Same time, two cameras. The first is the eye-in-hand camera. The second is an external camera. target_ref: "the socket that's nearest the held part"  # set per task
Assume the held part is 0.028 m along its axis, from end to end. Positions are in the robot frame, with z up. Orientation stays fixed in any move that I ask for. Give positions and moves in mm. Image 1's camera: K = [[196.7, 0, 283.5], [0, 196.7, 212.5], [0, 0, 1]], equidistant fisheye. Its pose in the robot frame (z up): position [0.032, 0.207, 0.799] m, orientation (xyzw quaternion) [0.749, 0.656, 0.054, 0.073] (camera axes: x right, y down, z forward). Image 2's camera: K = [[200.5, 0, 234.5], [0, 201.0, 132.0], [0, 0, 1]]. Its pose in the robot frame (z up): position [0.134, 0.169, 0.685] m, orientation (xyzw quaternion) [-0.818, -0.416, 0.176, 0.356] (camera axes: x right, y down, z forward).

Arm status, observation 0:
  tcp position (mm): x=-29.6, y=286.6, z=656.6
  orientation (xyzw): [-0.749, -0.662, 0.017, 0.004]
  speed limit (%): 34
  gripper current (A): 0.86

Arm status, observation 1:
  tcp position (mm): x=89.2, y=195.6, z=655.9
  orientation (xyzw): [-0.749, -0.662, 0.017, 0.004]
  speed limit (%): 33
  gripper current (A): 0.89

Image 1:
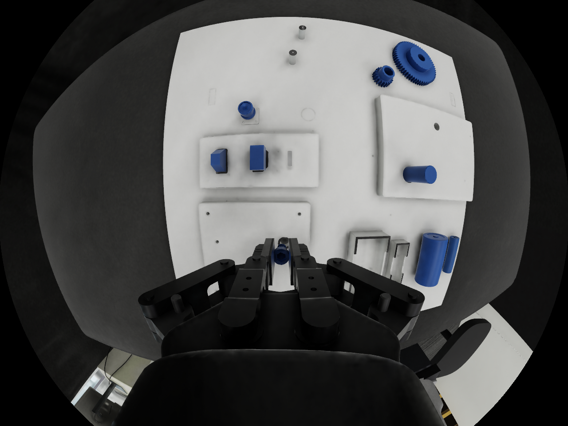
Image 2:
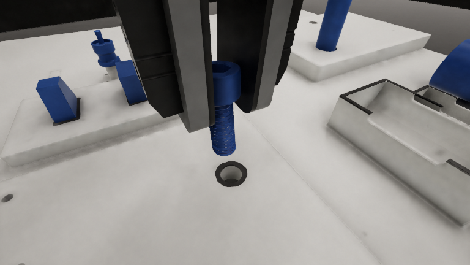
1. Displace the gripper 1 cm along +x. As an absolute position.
x=99.2, y=195.6, z=655.9
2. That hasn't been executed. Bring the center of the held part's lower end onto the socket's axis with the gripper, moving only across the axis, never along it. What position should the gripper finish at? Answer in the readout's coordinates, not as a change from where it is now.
x=90.4, y=197.7, z=655.9
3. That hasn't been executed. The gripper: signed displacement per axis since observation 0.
x=118.8, y=-91.0, z=-0.7
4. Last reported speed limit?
33%
